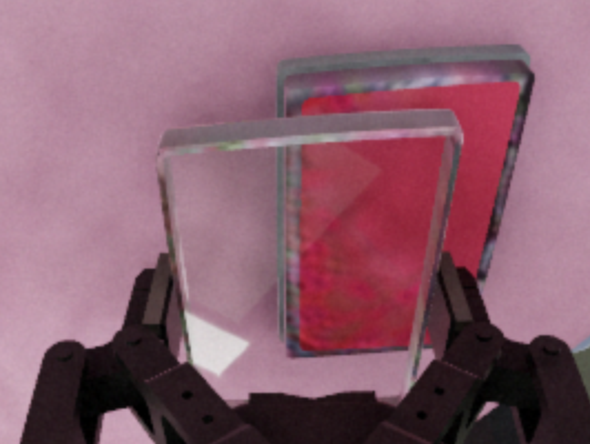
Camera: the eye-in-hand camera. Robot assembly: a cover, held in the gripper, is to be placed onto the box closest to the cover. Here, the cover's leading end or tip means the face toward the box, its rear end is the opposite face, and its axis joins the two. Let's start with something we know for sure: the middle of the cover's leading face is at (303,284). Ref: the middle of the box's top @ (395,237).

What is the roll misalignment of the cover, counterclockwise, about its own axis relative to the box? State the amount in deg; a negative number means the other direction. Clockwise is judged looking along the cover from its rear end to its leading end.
0

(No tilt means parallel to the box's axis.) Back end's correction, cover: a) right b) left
a

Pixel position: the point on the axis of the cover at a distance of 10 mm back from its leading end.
(304,307)

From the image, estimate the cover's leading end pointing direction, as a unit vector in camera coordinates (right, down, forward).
[-0.07, -0.68, 0.73]

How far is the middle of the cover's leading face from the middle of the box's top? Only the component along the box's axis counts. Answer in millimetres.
15.6 mm

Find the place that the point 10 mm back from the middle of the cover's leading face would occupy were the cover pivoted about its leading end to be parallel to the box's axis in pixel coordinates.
(306,307)

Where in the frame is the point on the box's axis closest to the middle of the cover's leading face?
(404,269)

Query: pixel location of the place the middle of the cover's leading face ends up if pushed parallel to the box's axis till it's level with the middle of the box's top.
(299,252)

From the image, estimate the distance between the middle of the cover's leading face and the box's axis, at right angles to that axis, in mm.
32.6
